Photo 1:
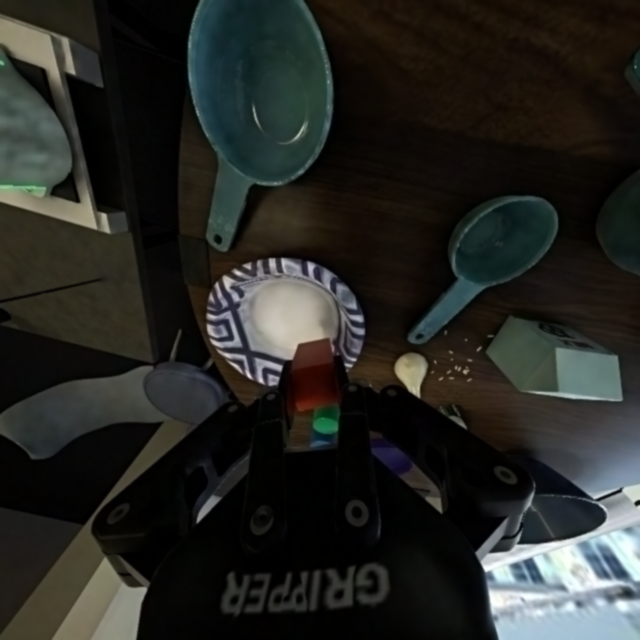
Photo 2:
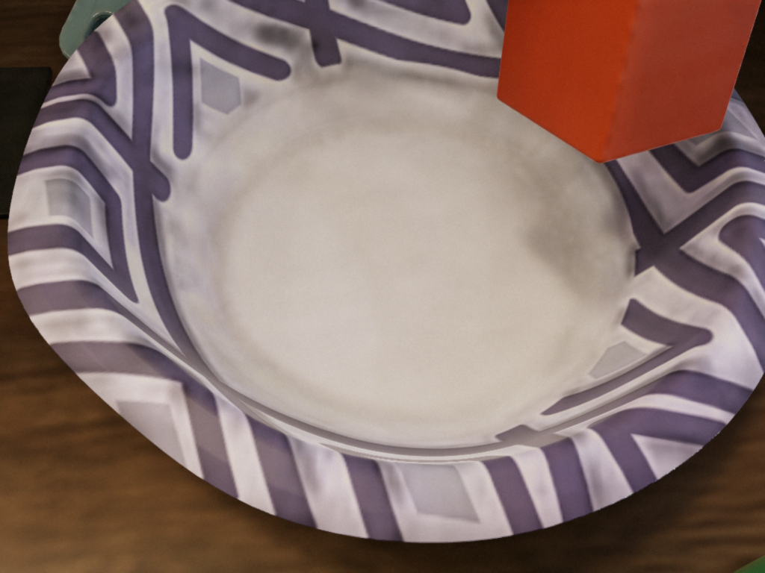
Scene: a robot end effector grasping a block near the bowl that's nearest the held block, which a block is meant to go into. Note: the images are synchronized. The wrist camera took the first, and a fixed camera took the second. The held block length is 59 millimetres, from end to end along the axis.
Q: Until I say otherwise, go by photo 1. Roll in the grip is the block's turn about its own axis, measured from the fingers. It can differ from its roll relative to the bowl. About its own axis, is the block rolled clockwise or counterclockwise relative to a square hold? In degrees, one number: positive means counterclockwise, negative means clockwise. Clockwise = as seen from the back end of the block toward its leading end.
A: 7
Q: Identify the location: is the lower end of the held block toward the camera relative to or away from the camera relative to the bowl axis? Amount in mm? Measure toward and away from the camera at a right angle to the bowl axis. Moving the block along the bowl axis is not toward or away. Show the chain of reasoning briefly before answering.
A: Photo 1: leading end at (317, 355), bowl at (284, 336)
Photo 2: leading end at (604, 115), bowl at (414, 149)
Let g be the gap along the axis, d the offset away from photo 1's camera, and s the offset to the right in photo 1
s ≈ 34.0 mm
In photo 1 it looks 6.2 mm out along the axis: 0.61 g + 0.78 d - 0.1 s = 6.2
In photo 2 it looks 10.8 mm out along the axis: 0.68 g - 0.72 d + 0.11 s = 10.8
Solving: g = 12.8 mm, d = 2.3 mm
So: Away, 2.3 mm
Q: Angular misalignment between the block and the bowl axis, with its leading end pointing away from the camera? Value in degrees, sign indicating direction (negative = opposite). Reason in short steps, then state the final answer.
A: Leading end at (317, 355)
50 mm back along its center line: (315, 381)
If it were straight, that would be at (310, 400)
The difference has a component of 16.7 px toward the camera
At about 0.98 px/mm, that's 16.7 / 0.98 = 17.0 mm
Its back end leans asin(17.0 / 50) = 20° that way, so its leading end points away from the camera
So: 20
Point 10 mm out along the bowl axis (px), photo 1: (281, 342)
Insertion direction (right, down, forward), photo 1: [0.08, -0.51, 0.86]
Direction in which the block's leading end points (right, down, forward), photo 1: [0.01, -0.19, 0.98]
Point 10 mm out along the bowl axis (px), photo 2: (419, 112)
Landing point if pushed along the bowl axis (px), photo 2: (585, 162)
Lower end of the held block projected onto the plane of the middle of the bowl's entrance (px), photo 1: (318, 347)
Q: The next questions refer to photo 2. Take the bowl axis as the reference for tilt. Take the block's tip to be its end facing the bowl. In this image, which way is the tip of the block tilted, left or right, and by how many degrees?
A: Right, 7 degrees
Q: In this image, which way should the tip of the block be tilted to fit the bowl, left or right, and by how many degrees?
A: Left, 7 degrees
